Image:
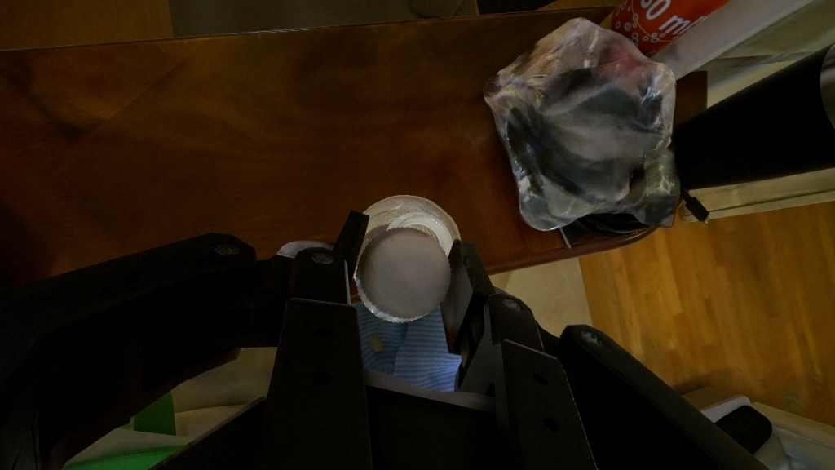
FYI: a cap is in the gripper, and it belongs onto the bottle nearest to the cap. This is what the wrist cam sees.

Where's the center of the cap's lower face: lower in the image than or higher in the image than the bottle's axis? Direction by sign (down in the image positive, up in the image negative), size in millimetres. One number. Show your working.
Leading end at (399, 278), bottle at (423, 245)
Gap along the axis ≈ 17.8 mm
Pushed straight on, it lands at (394, 277)
Its miss has a component of 32.6 px down in the image
Scale that way ≈ 2.48 px/mm
Offset = 32.6 / 2.48 = 13.1 mm
So: 13.1

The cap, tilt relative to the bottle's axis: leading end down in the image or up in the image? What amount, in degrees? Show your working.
Leading end at (399, 278)
10 mm back along its center line: (403, 273)
If it were straight, that would be at (402, 279)
The difference has a component of 5.9 px up in the image
At about 3.11 px/mm, that's 5.9 / 3.11 = 1.9 mm
Its back end leans asin(1.9 / 10) = 11° that way, so its leading end points down in the image
So: 11° down

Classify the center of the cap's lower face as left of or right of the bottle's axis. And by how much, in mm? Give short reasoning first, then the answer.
Leading end at (399, 278), bottle at (423, 245)
Gap along the axis ≈ 17.8 mm
Pushed straight on, it lands at (394, 277)
Its miss has a component of 28.7 px left
Scale that way ≈ 2.45 px/mm
Offset = 28.7 / 2.45 = 11.7 mm
So: 11.7 mm left

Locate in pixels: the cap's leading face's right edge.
(441, 278)

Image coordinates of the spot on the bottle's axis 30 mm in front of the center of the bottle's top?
(439, 238)

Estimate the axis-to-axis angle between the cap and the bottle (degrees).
11
